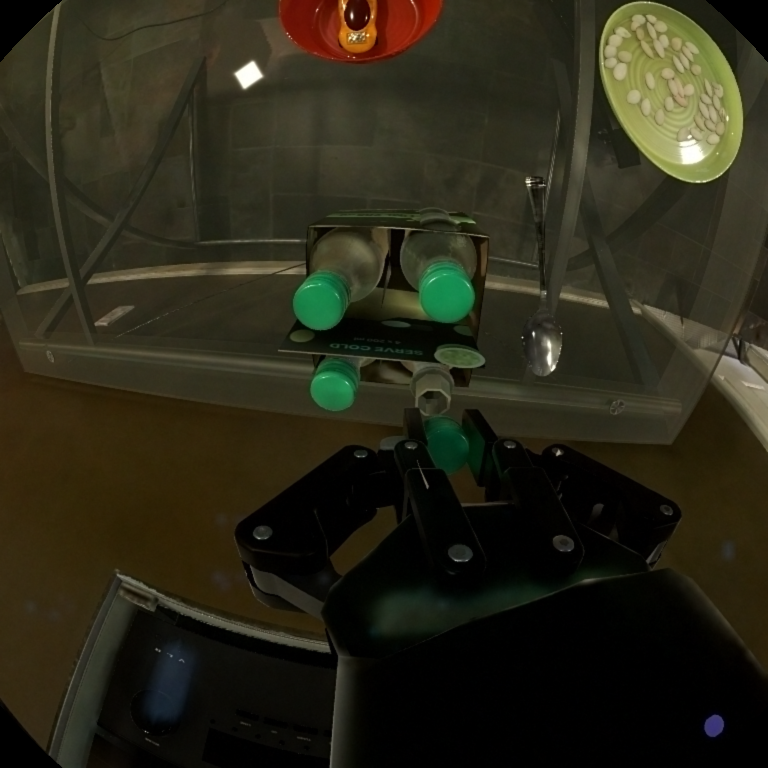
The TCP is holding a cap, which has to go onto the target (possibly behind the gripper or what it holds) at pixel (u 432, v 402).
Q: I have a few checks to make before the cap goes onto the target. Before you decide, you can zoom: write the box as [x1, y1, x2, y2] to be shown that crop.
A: [390, 320, 540, 470]
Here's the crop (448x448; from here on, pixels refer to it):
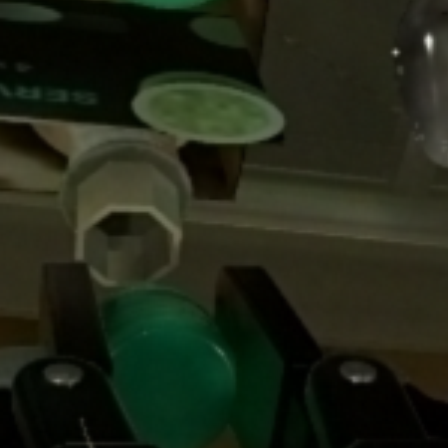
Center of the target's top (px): [127, 247]
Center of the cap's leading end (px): [144, 354]
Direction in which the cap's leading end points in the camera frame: [-0.02, -0.24, 0.97]
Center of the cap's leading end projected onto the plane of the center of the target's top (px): [140, 266]
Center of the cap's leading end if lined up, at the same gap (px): [130, 334]

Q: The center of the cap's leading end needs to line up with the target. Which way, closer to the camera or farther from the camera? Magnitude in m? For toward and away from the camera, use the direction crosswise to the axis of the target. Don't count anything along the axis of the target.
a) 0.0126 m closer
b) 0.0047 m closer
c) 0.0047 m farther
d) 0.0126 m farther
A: b

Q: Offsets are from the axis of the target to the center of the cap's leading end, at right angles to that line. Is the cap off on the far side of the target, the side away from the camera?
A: Yes

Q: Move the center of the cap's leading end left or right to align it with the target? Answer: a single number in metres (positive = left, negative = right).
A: 0.0022

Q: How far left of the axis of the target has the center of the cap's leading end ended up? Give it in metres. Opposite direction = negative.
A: -0.0022

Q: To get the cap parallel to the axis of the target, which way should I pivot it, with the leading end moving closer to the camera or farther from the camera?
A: Closer

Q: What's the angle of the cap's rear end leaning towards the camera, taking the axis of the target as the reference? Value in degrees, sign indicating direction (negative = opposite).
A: 21
